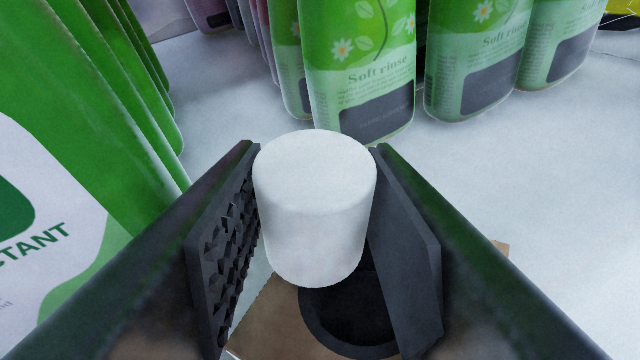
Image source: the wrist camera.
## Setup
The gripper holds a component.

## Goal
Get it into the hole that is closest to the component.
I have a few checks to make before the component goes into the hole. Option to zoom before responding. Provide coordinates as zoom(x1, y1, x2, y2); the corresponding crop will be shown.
zoom(200, 80, 480, 360)
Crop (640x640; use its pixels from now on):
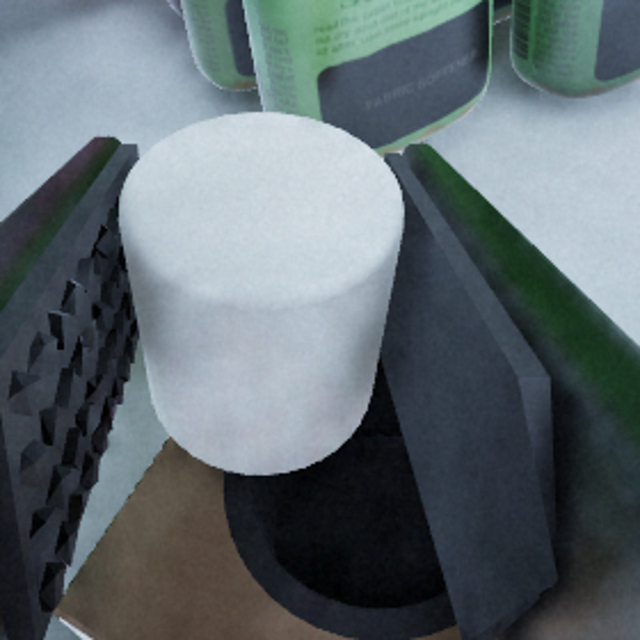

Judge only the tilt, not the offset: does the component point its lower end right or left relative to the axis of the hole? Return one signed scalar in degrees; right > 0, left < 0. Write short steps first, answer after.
Lower end at (261, 373)
30 mm back along its center line: (261, 216)
If it were straight, that would be at (211, 215)
The difference has a component of 48.8 px right
At about 9.19 px/mm, that's 48.8 / 9.19 = 5.3 mm
Its top leans asin(5.3 / 30) = 10° that way, so its lower end points left
Answer: -10

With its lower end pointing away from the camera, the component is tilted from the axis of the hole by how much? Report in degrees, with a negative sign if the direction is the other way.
3

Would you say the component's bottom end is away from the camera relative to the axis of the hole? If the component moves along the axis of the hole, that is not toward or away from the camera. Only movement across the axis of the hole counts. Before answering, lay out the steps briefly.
Lower end at (261, 373), hole at (372, 468)
Gap along the axis ≈ 4.0 mm
Pushed straight in, it lands at (266, 389)
Its miss has a component of 102.1 px away from the camera
Scale that way ≈ 6.62 px/mm
Offset = 102.1 / 6.62 = 15.4 mm
Answer: Yes
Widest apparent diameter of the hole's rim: 260 px
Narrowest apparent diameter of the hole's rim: 244 px
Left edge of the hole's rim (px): (248, 499)
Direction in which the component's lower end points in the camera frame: [-0.01, 0.72, 0.70]
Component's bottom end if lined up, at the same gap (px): (370, 452)
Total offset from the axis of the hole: 19.1 mm
